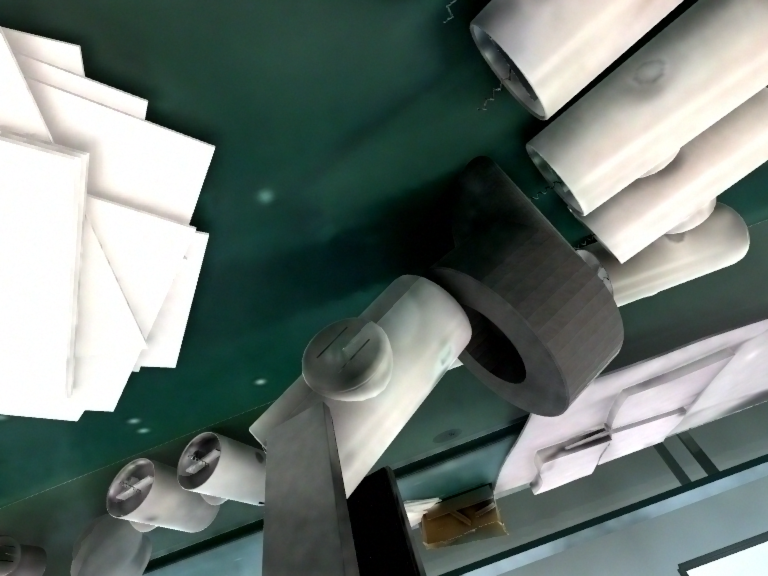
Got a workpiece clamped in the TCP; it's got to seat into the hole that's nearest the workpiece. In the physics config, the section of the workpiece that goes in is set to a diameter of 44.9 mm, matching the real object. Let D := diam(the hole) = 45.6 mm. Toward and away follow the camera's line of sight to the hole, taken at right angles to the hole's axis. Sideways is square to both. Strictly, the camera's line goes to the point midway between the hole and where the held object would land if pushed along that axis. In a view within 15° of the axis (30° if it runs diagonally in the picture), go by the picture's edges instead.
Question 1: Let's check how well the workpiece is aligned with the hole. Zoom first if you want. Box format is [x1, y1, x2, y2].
[100, 126, 550, 576]
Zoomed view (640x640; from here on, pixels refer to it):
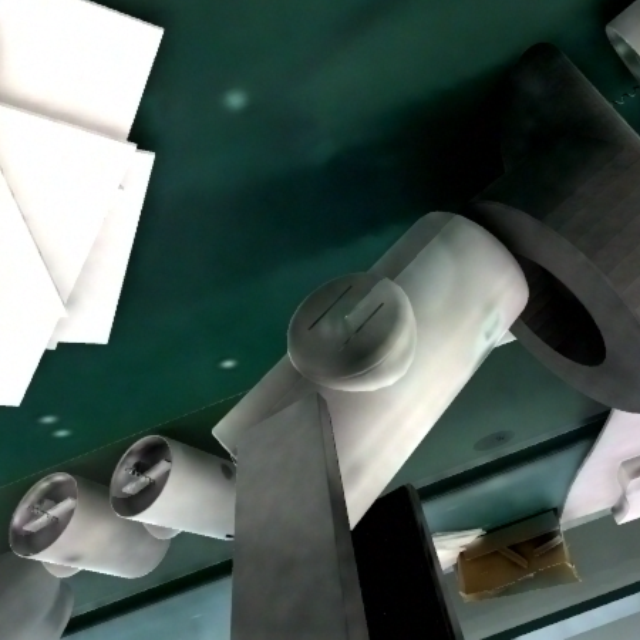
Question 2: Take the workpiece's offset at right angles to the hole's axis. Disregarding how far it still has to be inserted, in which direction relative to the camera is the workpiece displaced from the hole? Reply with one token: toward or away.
away
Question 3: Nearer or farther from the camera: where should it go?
nearer
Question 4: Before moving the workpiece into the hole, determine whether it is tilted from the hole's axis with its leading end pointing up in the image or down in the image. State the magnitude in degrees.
up, 8.1 degrees
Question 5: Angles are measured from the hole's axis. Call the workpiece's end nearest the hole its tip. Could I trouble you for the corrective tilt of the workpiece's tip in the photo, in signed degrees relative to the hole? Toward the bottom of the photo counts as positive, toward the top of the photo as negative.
+8.1°
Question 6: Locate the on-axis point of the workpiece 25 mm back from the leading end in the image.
[427, 312]
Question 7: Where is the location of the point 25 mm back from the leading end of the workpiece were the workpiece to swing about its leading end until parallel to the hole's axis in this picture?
[418, 306]
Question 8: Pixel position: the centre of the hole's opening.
[545, 309]
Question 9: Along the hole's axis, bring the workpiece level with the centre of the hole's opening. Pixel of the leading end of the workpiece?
[483, 251]
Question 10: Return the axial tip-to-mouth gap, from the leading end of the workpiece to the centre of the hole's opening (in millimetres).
4 mm
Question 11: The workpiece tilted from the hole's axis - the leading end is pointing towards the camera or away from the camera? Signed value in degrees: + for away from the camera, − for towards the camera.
6.5
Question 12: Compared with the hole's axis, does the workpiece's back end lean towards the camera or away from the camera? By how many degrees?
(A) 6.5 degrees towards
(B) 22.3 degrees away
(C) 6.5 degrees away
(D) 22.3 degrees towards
A
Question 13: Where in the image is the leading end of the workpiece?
[474, 259]
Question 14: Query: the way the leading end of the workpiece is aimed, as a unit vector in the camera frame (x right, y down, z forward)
[0.64, -0.65, 0.42]
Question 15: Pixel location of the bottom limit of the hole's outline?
[597, 366]
